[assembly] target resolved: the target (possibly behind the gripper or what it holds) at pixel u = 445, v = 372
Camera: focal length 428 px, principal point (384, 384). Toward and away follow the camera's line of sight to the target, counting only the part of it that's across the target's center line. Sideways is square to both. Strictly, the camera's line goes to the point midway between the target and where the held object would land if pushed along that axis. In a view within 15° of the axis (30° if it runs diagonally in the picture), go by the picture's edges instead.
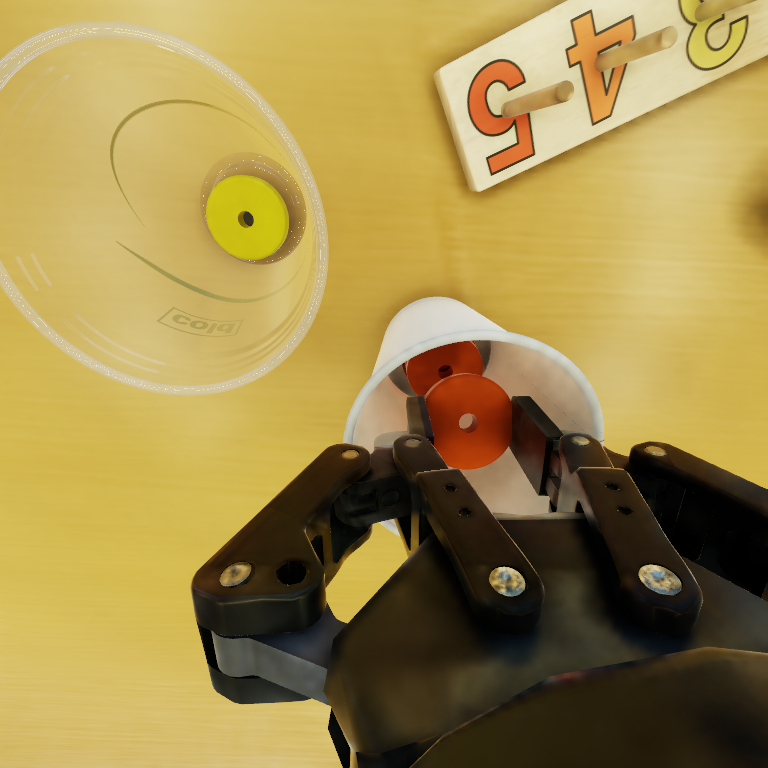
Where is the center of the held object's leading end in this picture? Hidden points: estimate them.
(463, 419)
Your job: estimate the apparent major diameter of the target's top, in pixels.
77
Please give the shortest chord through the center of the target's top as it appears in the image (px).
69
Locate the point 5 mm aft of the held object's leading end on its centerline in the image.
(466, 421)
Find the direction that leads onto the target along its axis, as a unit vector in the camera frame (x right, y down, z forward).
[-0.01, -0.42, 0.91]
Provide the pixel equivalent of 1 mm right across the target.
2.0
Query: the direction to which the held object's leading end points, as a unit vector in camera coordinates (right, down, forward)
[-0.03, -0.07, 1.00]
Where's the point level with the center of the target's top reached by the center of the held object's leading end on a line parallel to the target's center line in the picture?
(448, 378)
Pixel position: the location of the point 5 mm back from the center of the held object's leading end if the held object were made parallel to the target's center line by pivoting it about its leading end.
(465, 425)
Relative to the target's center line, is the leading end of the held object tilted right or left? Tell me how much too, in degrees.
9° left
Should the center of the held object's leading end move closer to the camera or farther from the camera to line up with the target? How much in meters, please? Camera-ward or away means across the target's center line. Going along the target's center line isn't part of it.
0.0037 m closer
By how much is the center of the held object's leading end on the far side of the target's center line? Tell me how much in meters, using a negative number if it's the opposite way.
0.0037
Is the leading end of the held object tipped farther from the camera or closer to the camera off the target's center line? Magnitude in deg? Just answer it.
19° farther
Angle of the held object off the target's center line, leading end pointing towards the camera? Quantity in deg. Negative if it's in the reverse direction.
-19
